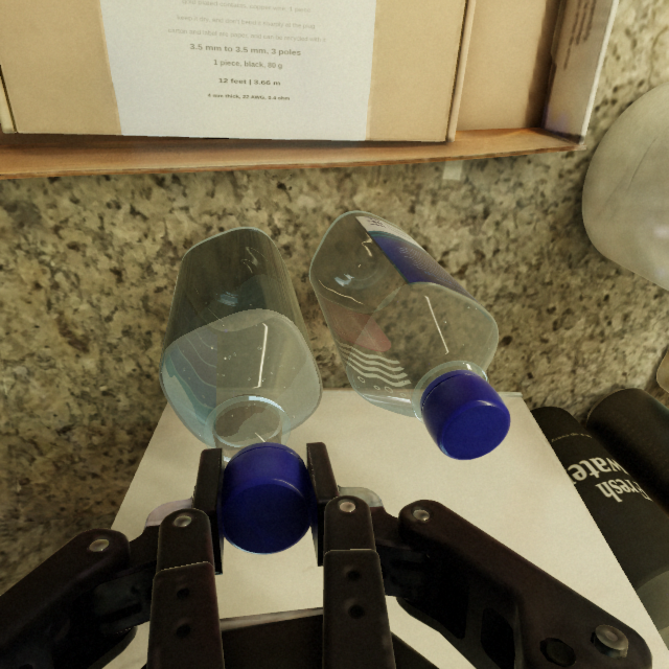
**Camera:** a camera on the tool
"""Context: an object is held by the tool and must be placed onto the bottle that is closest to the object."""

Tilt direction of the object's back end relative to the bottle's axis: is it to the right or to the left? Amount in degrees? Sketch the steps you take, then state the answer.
Leading end at (265,476)
20 mm back along its center line: (266,515)
If it were straight, that would be at (270,524)
The difference has a component of 3.6 px to the left
At about 3.3 px/mm, that's 3.6 / 3.3 = 1.1 mm
Its back end leans asin(1.1 / 20) = 3° that way, so its leading end points to the right
Answer: 3° left

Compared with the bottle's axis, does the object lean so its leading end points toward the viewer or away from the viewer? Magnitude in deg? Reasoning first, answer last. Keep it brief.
If it were straight, the object would be seen about 45° from end-on
It's seen about 35° from end-on
Its back end leans 45 - 35 = 10° toward the viewer, so its leading end points away from the viewer
Answer: 10° away

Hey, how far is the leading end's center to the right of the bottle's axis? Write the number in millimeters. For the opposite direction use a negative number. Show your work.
Leading end at (265,476), bottle at (250,465)
Gap along the axis ≈ 6.1 mm
Pushed straight on, it lands at (264,464)
Its miss has a component of 14.2 px to the right
Scale that way ≈ 2.88 px/mm
Offset = 14.2 / 2.88 = 4.9 mm
Answer: 4.9

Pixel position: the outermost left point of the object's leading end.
(223,481)

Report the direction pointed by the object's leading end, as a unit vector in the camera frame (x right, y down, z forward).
[-0.14, -0.33, 0.93]
